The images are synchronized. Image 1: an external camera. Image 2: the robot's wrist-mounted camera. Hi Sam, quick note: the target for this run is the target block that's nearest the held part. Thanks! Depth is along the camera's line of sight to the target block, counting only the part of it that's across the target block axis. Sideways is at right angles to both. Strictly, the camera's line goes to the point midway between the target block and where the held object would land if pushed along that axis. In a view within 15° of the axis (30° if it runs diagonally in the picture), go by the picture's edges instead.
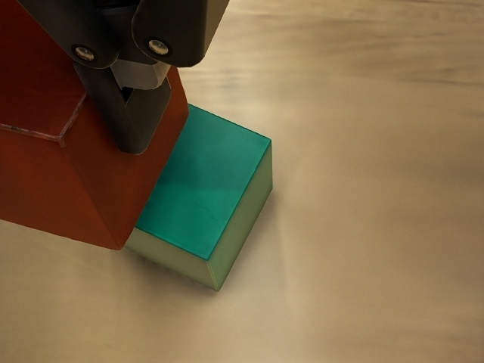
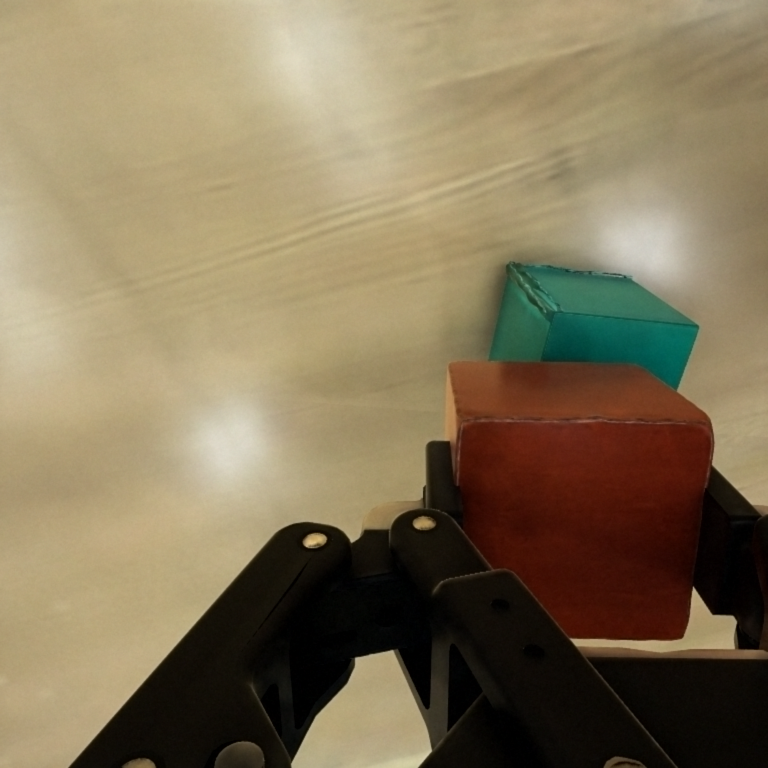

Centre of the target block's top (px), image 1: (175, 168)
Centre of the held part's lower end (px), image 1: (82, 161)
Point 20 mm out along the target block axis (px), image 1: (167, 142)
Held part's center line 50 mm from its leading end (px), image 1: (18, 41)
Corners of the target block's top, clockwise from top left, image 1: (146, 82), (273, 138), (207, 263), (75, 199)
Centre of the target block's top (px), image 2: (604, 389)
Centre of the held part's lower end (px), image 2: (535, 448)
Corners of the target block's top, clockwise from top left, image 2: (549, 309), (702, 325), (653, 460), (513, 450)
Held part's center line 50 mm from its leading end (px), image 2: (578, 536)
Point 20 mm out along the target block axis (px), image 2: (636, 422)
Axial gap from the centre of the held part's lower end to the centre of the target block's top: 12.8 mm
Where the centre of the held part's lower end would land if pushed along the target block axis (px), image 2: (521, 426)
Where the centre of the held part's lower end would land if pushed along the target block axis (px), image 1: (91, 177)

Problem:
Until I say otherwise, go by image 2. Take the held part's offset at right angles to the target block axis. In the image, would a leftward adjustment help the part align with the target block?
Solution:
No

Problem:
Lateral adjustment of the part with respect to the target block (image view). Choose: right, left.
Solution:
Right

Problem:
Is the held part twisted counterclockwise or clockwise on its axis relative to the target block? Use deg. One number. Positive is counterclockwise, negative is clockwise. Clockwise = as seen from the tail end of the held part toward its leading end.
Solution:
+8

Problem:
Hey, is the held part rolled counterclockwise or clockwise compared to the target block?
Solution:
Counterclockwise

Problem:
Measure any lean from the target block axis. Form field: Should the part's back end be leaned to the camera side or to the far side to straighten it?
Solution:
The back end should be leaned 14° to the far side.

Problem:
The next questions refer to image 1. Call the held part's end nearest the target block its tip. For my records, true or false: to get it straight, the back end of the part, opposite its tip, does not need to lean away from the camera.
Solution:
True

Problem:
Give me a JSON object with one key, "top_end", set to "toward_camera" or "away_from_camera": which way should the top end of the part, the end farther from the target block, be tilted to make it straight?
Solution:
{"top_end": "toward_camera"}
